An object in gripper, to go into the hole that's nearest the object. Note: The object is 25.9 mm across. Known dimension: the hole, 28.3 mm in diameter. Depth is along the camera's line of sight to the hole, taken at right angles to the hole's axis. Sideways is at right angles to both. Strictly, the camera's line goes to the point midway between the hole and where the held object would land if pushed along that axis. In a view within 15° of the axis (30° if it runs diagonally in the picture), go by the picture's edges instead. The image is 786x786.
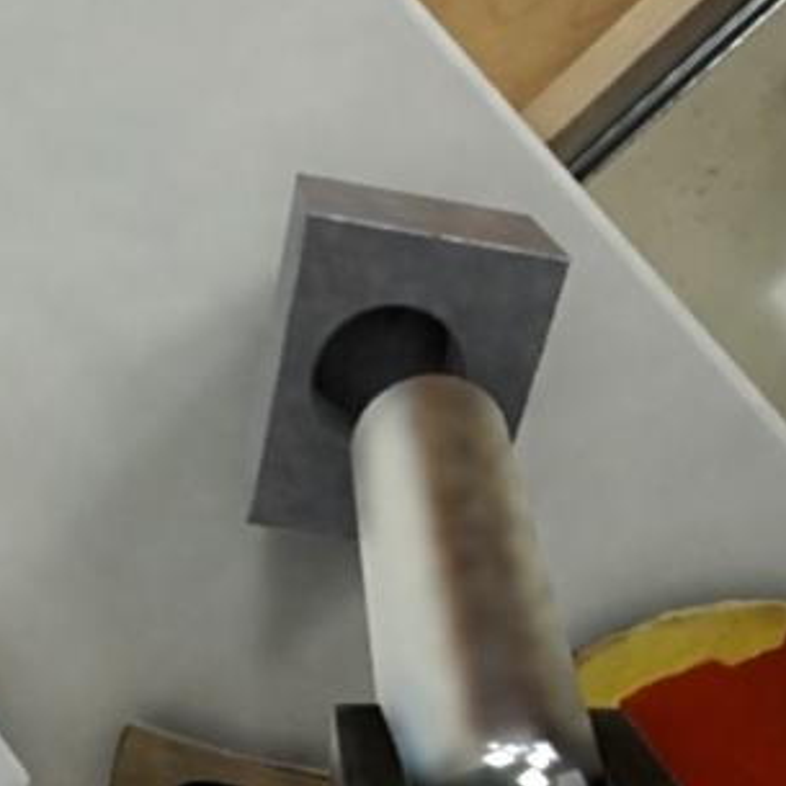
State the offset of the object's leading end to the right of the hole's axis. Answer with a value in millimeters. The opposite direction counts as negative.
+3.0
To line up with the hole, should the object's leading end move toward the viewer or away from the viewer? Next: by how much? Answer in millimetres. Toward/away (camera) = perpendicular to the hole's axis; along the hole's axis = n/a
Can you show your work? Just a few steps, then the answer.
Leading end at (427, 441), hole at (388, 384)
Gap along the axis ≈ 20.8 mm
Pushed straight in, it lands at (412, 400)
Its miss has a component of 24.3 px away from the viewer
Scale that way ≈ 5.29 px/mm
Offset = 24.3 / 5.29 = 4.6 mm
Final answer: 4.6 mm toward
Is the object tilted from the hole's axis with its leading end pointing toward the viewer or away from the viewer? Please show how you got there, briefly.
If it were straight, the object would be seen about 22° from end-on
It's seen about 31° from end-on
Its rear end leans 31 - 22 = 9° away from the viewer, so its leading end points toward the viewer
Final answer: Toward
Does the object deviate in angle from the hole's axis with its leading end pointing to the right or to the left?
Right
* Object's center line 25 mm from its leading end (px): (443, 525)
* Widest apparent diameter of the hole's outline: 162 px
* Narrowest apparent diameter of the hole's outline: 149 px
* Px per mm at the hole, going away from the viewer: 5.3
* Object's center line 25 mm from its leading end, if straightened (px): (449, 499)
